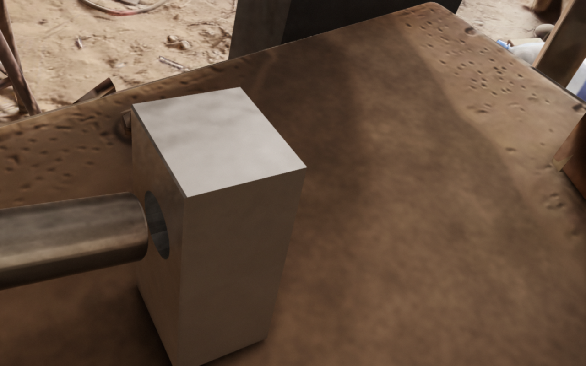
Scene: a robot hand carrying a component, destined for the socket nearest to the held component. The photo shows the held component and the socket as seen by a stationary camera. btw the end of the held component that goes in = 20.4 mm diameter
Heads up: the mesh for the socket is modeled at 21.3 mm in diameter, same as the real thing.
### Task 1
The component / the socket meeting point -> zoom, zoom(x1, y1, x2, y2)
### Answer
zoom(0, 146, 220, 366)
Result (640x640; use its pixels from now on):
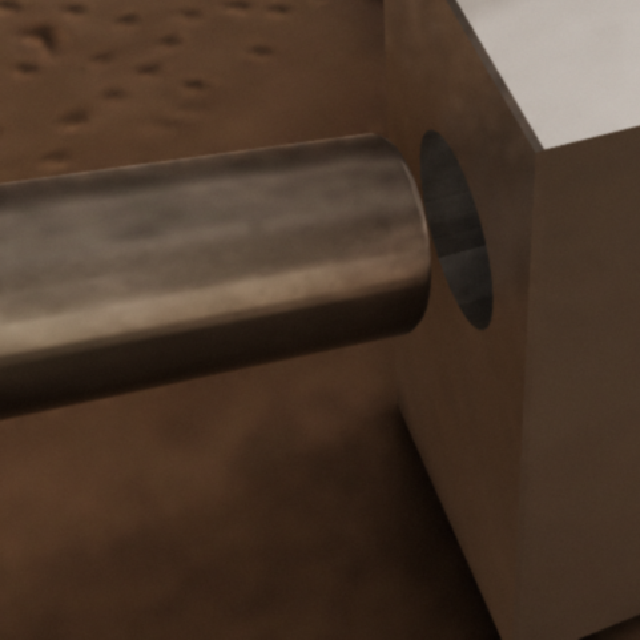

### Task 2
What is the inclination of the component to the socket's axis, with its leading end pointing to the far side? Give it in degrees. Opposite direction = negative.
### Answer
8.0

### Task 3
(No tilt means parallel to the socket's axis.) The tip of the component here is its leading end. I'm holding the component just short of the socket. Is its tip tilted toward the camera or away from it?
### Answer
Away from the camera.

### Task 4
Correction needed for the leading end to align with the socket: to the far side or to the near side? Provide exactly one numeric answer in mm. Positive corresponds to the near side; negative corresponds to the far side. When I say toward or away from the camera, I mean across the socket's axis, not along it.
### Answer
-2.2

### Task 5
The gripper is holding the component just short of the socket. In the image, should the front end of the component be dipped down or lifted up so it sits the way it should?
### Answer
up

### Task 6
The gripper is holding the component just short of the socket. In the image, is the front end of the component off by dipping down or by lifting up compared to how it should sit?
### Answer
down

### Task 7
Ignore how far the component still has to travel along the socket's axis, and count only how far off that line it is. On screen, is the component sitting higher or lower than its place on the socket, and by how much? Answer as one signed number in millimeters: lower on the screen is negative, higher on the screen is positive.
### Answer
+1.4 mm

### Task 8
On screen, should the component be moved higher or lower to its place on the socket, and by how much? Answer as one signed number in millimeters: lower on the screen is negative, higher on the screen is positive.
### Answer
-1.4 mm
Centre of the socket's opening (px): (455, 230)
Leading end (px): (392, 233)
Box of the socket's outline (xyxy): [419, 129, 492, 329]
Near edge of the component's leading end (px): (429, 224)
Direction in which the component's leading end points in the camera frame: [0.80, -0.12, 0.59]
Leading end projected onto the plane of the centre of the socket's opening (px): (456, 215)
